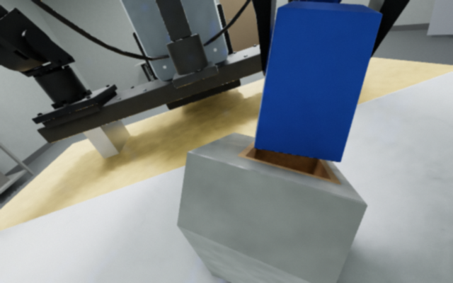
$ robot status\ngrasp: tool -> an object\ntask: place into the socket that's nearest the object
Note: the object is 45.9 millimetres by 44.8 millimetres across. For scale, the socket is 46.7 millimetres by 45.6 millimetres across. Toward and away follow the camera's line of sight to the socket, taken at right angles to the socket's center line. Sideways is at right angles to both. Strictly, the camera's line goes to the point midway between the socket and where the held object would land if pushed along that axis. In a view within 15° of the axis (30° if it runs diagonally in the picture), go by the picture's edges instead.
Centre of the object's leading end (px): (289, 146)
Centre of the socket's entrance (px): (286, 157)
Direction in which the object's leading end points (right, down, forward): [-0.13, 0.97, 0.22]
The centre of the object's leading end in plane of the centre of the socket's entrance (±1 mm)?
No
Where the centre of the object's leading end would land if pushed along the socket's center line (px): (286, 157)
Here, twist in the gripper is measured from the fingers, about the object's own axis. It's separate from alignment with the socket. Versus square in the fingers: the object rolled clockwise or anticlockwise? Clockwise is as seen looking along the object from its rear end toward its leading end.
Anticlockwise
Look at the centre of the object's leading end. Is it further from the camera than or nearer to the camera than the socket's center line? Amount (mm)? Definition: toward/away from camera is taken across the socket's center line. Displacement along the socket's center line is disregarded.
Can't tell exactly from this view: probably between 6.0 mm nearer and 6.0 mm further. I'd look again from closer, or from another side.
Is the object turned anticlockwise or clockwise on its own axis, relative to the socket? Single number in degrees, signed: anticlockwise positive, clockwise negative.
+9
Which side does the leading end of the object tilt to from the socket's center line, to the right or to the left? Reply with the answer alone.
Right
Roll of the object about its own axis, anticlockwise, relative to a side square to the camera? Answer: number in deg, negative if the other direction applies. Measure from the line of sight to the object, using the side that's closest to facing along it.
+11
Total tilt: 3°
